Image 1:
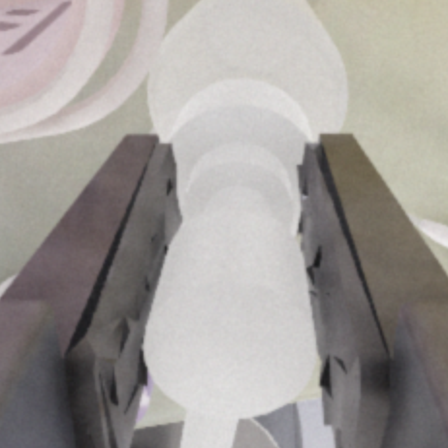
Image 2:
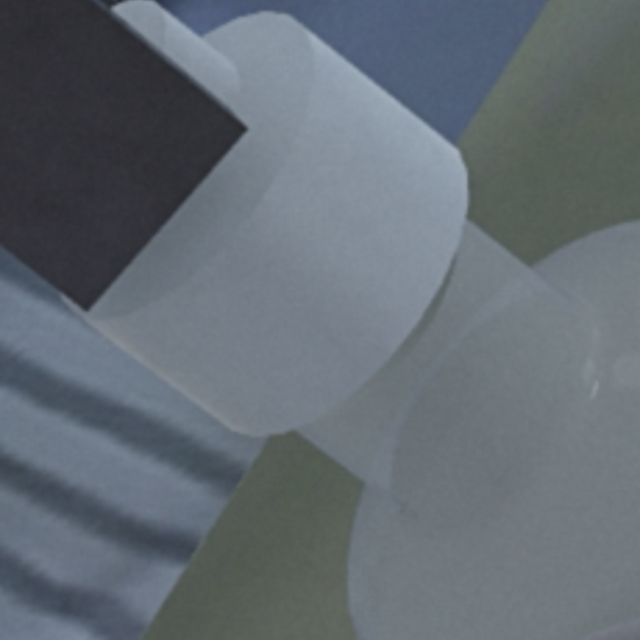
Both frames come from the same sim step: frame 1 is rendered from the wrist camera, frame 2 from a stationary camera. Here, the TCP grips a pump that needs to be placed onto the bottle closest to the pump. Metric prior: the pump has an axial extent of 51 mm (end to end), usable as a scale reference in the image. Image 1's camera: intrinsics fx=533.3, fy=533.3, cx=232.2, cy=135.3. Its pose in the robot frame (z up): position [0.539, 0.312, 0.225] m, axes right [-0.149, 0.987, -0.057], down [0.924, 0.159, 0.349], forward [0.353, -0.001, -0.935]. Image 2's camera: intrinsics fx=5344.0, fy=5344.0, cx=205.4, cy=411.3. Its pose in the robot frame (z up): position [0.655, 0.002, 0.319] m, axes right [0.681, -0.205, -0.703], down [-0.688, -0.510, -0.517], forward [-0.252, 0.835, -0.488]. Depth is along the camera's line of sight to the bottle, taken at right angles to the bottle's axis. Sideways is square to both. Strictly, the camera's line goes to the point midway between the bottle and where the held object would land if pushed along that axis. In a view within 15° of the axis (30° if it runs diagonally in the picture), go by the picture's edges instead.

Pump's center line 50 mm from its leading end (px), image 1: [224, 364]
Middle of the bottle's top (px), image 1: [244, 115]
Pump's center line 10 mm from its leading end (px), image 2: [242, 205]
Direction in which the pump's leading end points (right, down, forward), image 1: [0.05, -0.38, 0.92]
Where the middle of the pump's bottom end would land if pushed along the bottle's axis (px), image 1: [245, 118]
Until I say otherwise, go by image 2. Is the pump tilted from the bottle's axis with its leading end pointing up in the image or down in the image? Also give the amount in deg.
Down, 2°
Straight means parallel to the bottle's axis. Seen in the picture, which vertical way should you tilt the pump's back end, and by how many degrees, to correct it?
Down, 2°
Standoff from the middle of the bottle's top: 15.5 mm
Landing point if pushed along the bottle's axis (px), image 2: [492, 402]
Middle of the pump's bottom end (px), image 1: [242, 145]
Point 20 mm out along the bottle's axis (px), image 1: [240, 153]
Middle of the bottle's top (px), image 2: [488, 408]
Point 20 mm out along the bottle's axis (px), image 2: [291, 257]
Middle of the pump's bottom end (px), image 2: [341, 286]
